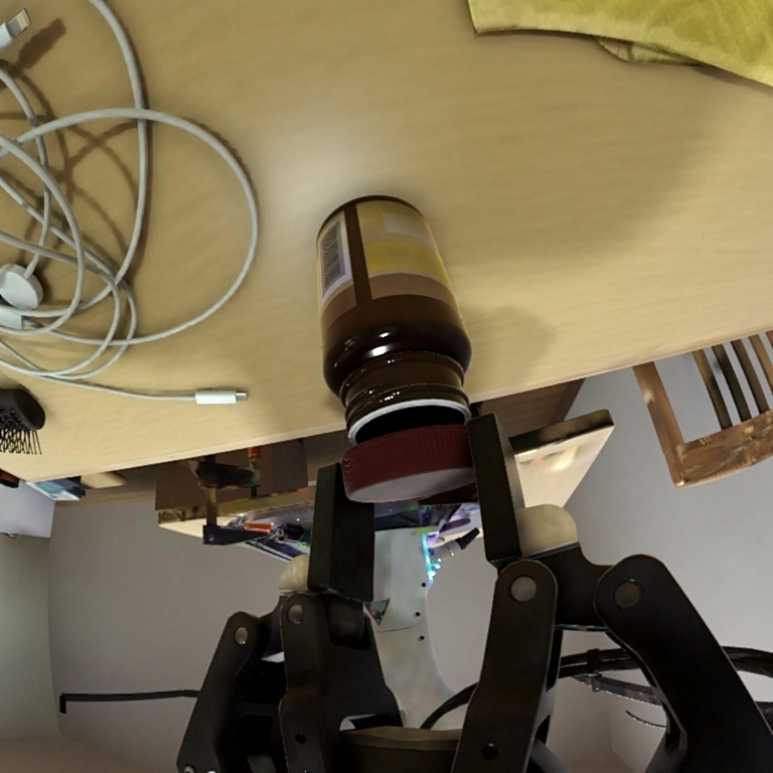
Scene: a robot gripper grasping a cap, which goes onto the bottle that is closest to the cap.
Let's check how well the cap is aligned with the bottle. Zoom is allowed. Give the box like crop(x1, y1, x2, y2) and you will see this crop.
crop(280, 350, 510, 580)
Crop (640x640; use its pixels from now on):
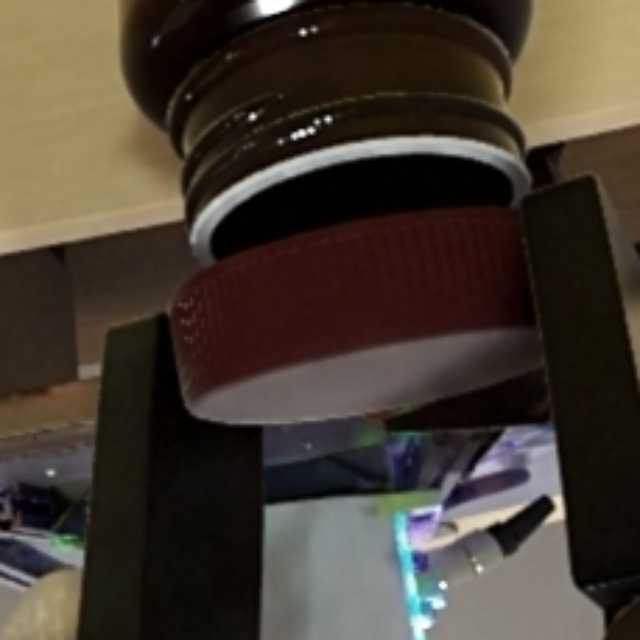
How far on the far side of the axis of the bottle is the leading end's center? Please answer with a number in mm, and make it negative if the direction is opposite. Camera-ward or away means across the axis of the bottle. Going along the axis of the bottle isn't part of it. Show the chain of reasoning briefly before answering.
Leading end at (369, 279), bottle at (364, 228)
Gap along the axis ≈ 4.7 mm
Pushed straight on, it lands at (361, 237)
Its miss has a component of 8.5 px to the far side
Scale that way ≈ 3.76 px/mm
Offset = 8.5 / 3.76 = 2.3 mm
Answer: 2.3
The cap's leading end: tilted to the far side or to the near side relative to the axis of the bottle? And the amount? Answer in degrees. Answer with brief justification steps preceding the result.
Leading end at (369, 279)
10 mm back along its center line: (387, 375)
If it were straight, that would be at (386, 373)
The difference has a component of 2.5 px to the far side
At about 2.62 px/mm, that's 2.5 / 2.62 = 1.0 mm
Its rear end leans asin(1.0 / 10) = 6° that way, so its leading end points to the near side
Answer: near side, 6 deg
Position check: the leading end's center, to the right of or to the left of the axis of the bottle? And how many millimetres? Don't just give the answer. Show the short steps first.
Leading end at (369, 279), bottle at (364, 228)
Gap along the axis ≈ 4.7 mm
Pushed straight on, it lands at (361, 237)
Its miss has a component of 4.6 px left
Scale that way ≈ 9.74 px/mm
Offset = 4.6 / 9.74 = 0.5 mm
Answer: left, 0.5 mm
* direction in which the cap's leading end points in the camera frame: [-0.16, -0.90, 0.42]
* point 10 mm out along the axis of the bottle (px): (381, 320)
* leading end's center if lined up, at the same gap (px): (372, 271)
